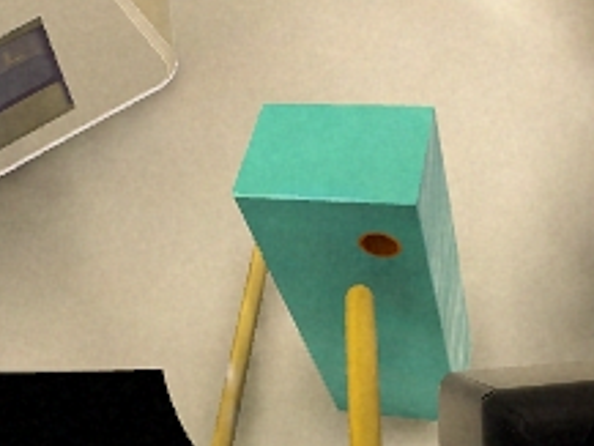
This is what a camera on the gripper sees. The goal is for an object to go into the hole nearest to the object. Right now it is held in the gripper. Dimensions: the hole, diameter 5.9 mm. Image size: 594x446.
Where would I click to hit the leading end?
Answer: (359, 290)
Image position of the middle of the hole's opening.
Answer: (379, 245)
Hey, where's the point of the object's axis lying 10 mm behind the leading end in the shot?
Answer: (361, 344)
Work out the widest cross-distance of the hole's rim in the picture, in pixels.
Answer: 36
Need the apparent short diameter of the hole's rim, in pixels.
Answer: 20
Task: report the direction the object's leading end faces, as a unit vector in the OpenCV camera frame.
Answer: [-0.03, -0.78, 0.62]
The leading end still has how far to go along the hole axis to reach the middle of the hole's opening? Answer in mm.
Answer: 6.5 mm
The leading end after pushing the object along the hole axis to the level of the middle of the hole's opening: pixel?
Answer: (366, 257)
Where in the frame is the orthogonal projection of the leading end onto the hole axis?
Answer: (372, 278)
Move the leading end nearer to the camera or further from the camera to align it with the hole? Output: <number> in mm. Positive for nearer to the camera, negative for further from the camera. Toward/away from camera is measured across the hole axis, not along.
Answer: 4.6
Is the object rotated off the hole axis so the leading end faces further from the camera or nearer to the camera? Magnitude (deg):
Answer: 2° further
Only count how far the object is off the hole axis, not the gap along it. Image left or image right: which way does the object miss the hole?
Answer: Image left
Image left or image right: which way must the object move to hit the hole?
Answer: Image right
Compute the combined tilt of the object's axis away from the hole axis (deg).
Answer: 13
